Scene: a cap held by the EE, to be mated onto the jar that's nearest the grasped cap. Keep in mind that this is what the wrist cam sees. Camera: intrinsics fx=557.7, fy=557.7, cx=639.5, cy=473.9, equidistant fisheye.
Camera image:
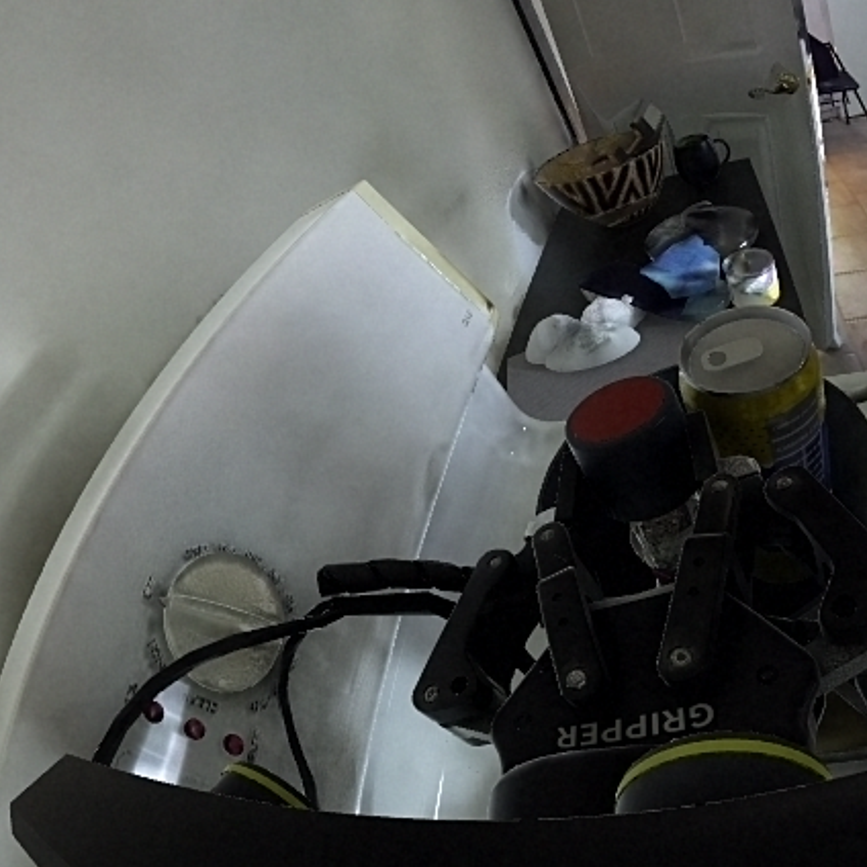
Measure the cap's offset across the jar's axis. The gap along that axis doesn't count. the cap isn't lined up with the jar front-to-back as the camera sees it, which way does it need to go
back, away from the camera

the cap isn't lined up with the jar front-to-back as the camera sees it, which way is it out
forward, toward the camera

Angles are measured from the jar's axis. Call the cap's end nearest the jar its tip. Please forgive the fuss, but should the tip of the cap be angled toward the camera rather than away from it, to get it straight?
No

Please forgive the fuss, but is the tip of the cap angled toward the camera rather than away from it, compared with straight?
Yes

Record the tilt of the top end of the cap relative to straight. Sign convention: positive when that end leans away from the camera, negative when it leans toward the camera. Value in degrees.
10°
